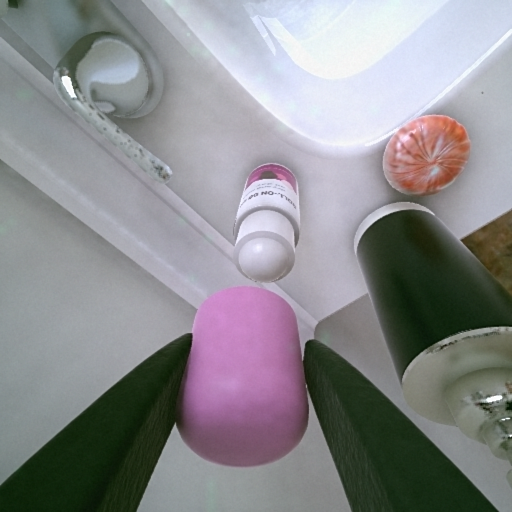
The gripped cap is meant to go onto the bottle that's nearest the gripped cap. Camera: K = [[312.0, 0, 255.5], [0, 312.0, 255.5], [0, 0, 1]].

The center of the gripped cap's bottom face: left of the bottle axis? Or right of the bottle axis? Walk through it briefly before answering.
Leading end at [245, 326], bottle at [262, 271]
Gap along the axis ≈ 36.4 mm
Pushed straight on, it lands at [254, 268]
Its miss has a component of 8.1 px left
Scale that way ≈ 2.18 px/mm
Offset = 8.1 / 2.18 = 3.7 mm
=> Left
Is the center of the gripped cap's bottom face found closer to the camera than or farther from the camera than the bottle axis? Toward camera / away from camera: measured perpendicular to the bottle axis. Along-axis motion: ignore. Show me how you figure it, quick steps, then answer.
Leading end at [245, 326], bottle at [262, 271]
Gap along the axis ≈ 36.4 mm
Pushed straight on, it lands at [254, 268]
Its miss has a component of 2.0 px closer to the camera
Scale that way ≈ 1.78 px/mm
Offset = 2.0 / 1.78 = 1.1 mm
=> Closer
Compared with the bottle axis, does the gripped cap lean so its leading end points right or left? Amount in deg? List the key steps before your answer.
Leading end at [245, 326]
30 mm back along its center line: [242, 403]
If it were straight, that would be at [234, 403]
The difference has a component of 8.4 px right
At about 3.59 px/mm, that's 8.4 / 3.59 = 2.3 mm
Its rear end leans asin(2.3 / 30) = 4° that way, so its leading end points left
=> Left, 4°
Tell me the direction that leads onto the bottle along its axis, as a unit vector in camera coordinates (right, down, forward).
[0.08, -0.54, 0.84]
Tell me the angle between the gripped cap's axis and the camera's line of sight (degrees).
45°
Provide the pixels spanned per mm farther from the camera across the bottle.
1.8
